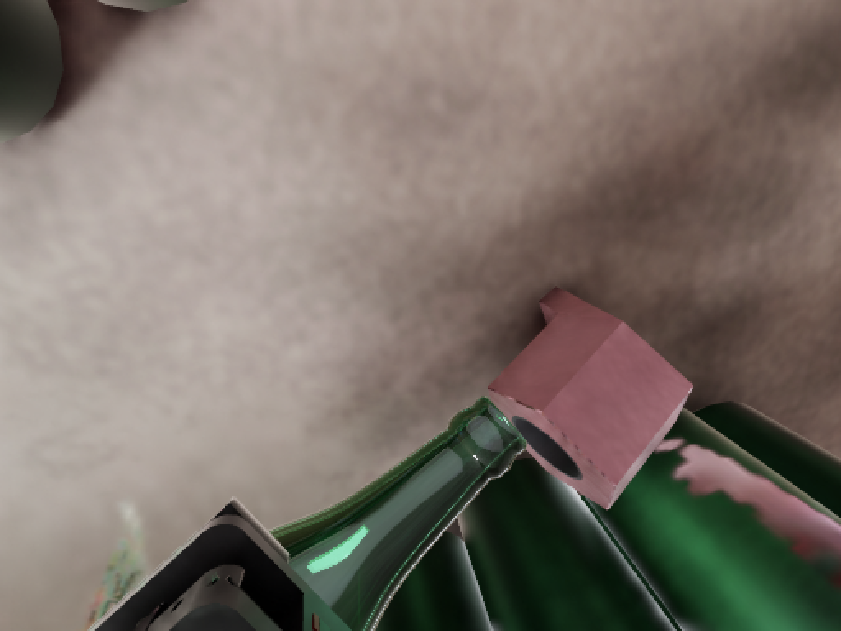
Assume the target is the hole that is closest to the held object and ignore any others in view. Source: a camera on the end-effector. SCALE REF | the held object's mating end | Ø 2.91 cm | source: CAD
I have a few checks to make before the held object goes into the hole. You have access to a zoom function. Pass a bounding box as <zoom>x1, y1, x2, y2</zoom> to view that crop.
<zoom>270, 271, 630, 631</zoom>
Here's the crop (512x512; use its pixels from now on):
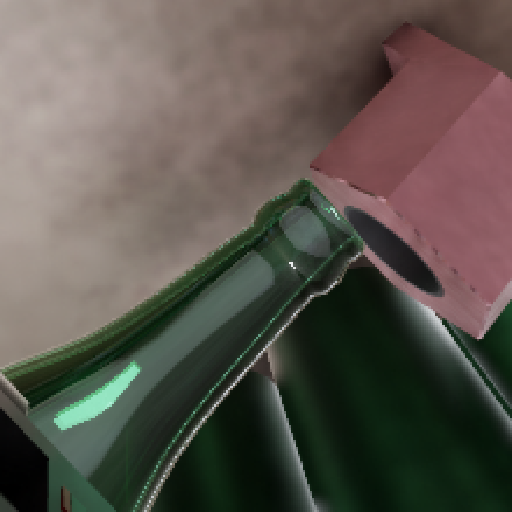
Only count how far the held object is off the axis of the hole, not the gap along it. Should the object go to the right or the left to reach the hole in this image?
The right
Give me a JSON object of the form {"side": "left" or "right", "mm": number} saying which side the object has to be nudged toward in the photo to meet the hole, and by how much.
{"side": "right", "mm": 17.7}
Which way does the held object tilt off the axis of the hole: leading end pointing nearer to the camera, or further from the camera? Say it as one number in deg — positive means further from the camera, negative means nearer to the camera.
-9
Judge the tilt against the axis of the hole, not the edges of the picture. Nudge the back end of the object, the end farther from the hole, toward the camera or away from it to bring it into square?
Toward the camera
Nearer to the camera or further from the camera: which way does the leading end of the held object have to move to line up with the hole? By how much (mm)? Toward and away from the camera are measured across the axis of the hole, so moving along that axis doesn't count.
Hard to tell from this view: probably between 5.0 mm nearer and 6.0 mm further. I'd look again from closer, or from another side.
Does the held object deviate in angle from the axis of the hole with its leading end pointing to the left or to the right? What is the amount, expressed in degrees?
Right, 6°
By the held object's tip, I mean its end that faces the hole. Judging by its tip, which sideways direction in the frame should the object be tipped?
Left
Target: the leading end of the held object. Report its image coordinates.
[334, 210]
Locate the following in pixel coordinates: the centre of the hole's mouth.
[390, 250]
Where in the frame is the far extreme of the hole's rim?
[380, 258]
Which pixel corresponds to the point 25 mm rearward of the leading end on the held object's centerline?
[268, 270]
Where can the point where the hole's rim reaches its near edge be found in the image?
[402, 241]
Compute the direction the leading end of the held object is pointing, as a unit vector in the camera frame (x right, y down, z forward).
[0.76, -0.65, 0.07]
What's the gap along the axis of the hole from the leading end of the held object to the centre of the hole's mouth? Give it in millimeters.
2.6 mm
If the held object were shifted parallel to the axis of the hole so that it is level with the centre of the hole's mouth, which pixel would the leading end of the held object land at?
[340, 204]
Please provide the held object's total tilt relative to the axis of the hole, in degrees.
11°
